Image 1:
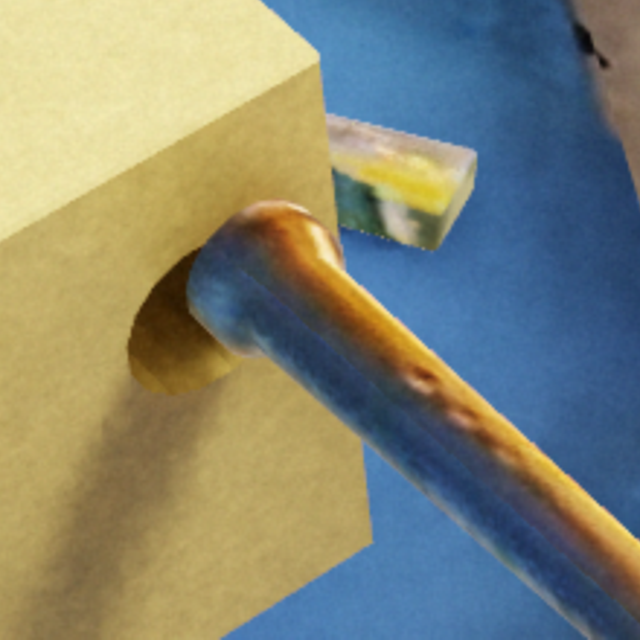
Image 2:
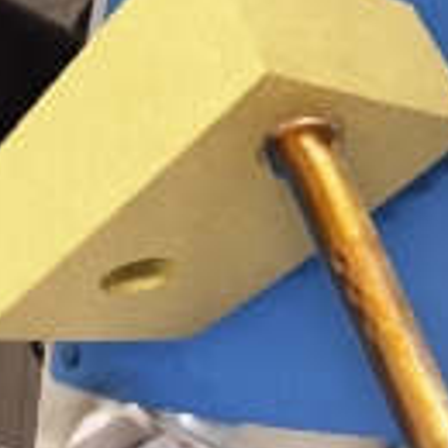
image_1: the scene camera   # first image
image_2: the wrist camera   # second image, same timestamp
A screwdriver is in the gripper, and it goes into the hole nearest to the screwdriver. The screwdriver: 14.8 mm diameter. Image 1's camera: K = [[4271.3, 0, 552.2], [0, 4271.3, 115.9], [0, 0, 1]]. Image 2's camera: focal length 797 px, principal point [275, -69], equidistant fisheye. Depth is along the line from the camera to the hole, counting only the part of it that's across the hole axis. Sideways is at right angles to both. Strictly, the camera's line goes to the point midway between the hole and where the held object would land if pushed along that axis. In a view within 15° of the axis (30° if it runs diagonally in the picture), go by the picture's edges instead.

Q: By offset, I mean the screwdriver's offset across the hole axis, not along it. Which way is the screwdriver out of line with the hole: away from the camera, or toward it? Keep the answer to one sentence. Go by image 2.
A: It is out of line toward the camera.
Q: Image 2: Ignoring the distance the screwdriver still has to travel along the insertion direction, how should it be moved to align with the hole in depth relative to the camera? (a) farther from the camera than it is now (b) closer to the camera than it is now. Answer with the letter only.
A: a
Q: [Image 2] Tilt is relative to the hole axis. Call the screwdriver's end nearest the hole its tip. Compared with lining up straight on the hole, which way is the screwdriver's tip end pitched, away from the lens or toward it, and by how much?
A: Away from the lens, 2°
